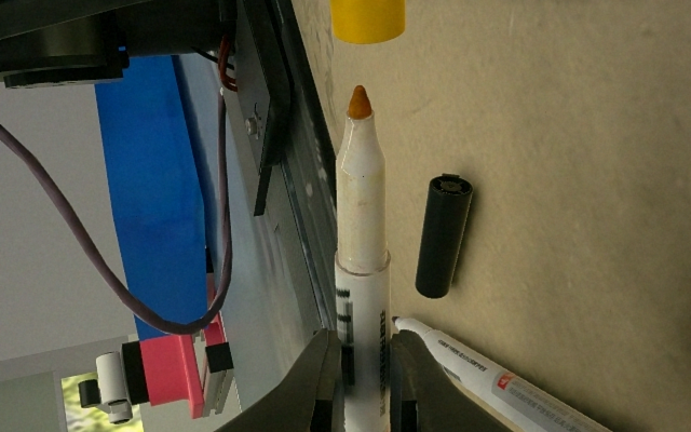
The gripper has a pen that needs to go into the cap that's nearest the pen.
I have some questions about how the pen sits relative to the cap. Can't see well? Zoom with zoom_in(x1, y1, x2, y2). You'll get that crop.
zoom_in(230, 0, 510, 280)
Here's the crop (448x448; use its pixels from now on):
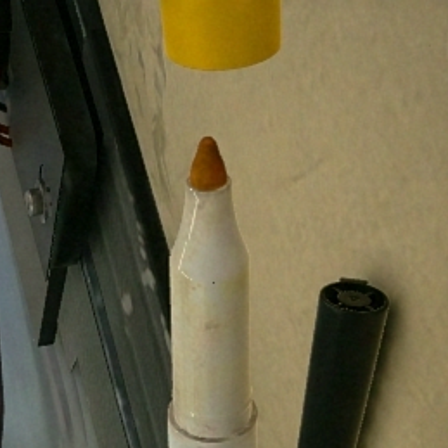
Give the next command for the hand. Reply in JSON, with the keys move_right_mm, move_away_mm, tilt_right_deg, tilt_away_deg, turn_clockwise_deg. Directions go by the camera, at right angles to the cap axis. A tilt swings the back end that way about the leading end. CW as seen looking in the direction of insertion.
{"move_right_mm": 2.0, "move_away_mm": 6.2, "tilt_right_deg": 3, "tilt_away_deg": -3, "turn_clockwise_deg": 0}
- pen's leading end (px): (208, 138)
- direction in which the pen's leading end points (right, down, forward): [-0.03, -0.78, -0.63]
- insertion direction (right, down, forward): [-0.08, -0.81, -0.59]
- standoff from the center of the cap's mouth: 6.0 mm
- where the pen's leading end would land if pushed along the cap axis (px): (203, 76)
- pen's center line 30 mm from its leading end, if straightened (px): (227, 394)
